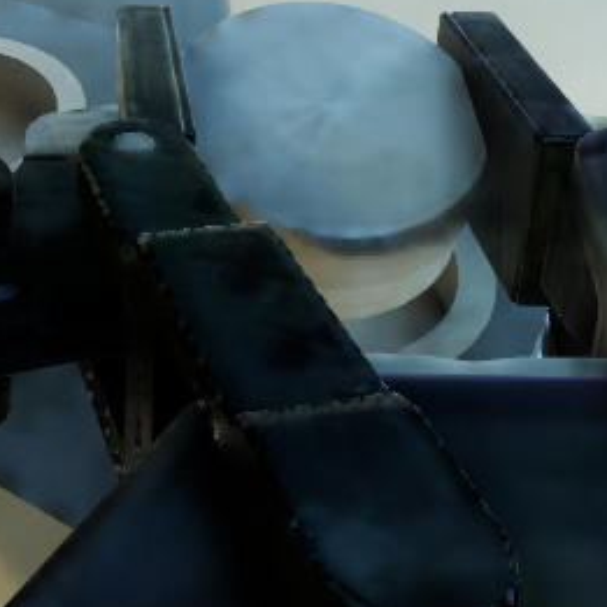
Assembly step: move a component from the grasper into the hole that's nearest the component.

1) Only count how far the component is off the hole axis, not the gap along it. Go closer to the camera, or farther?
Farther.
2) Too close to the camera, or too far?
Too close.
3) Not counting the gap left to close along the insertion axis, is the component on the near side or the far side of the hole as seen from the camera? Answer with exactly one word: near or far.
near
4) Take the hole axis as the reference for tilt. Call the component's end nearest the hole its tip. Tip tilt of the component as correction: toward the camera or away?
As correction, the tip should be tilted 13° toward the camera.
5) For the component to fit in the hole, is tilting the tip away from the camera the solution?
No
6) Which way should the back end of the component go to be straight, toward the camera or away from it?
Away from the camera, by 13°.
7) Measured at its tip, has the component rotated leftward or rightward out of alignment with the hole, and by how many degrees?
Leftward, 3°
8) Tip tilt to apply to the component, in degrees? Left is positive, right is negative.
-3°
